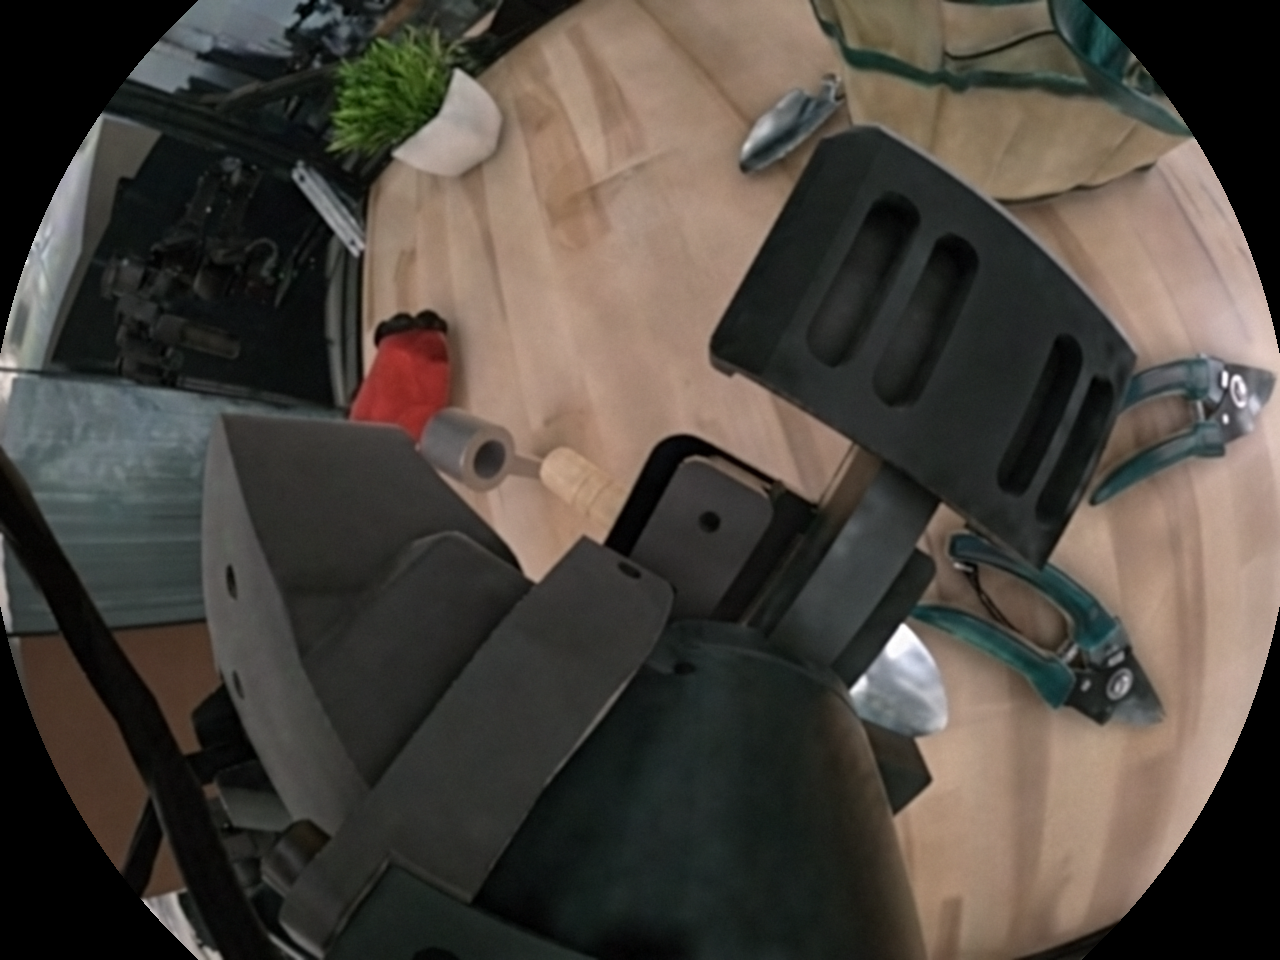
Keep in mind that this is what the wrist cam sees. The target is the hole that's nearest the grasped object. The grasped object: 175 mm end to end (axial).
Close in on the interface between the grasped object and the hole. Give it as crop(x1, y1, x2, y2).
crop(450, 350, 650, 550)
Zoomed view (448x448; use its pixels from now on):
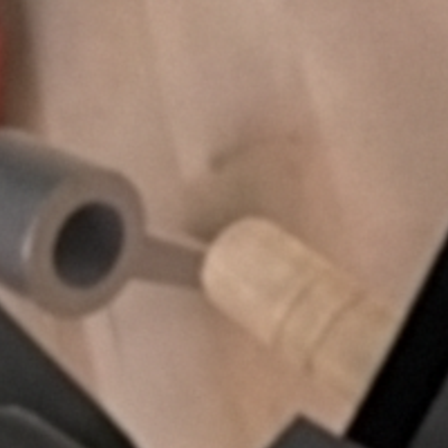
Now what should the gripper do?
Tilt the grasped object's back end 11 degrees toward the top of the picture and 7 degrees nearer to the camera, pivoting on its leading end. Move the grasped object 9.3 mm toward the bottom of the picture and 1.0 mm nearer to the camera. Then push it straight in.
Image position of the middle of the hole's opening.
[89, 245]
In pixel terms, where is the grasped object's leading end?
[227, 252]
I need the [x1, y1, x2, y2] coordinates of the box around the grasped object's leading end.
[196, 214, 257, 288]
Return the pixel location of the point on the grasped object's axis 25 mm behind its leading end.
[336, 331]
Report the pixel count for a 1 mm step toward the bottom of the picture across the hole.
5.3
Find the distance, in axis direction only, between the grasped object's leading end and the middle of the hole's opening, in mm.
30.4 mm
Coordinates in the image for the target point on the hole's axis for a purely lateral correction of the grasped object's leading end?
[202, 300]
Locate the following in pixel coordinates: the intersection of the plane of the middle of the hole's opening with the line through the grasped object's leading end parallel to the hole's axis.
[112, 202]
